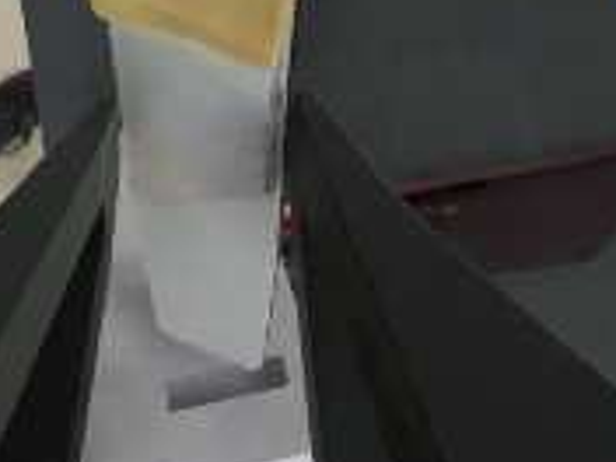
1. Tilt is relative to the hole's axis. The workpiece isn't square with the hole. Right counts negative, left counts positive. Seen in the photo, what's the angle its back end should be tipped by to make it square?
2°
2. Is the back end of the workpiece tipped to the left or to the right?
right
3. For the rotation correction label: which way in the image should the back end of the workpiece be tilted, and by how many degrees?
Left, 2°
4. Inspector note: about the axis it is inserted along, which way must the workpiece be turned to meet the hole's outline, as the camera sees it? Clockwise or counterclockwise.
counterclockwise
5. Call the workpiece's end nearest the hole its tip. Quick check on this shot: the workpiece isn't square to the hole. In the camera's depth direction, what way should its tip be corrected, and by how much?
Toward the camera, 14°
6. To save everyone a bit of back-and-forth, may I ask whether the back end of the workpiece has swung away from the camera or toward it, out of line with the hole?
Toward
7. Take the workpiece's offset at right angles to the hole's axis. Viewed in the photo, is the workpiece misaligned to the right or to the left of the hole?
Left
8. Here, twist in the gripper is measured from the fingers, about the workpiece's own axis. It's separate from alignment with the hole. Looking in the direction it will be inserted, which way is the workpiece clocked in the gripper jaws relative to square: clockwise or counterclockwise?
Clockwise
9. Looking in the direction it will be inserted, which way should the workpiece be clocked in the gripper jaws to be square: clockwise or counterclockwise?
Counterclockwise
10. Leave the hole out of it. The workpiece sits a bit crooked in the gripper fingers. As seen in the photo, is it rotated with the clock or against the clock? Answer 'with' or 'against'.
with
